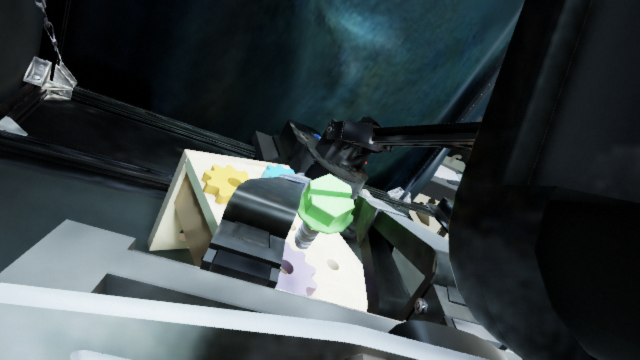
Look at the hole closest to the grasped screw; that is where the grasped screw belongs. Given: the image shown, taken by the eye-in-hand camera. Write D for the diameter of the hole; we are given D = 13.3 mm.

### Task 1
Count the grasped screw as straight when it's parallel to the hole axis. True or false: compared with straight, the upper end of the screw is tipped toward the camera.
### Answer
True
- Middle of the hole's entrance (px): [285, 266]
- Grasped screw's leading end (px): [302, 242]
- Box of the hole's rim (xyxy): [276, 259, 293, 274]
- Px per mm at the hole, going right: 1.4
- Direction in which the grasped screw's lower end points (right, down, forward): [-0.32, 0.57, 0.75]
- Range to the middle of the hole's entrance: 22.9 cm

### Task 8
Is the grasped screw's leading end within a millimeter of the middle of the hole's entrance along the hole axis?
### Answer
No
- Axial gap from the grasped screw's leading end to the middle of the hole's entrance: 25.5 mm
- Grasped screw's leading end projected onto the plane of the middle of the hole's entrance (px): [285, 267]
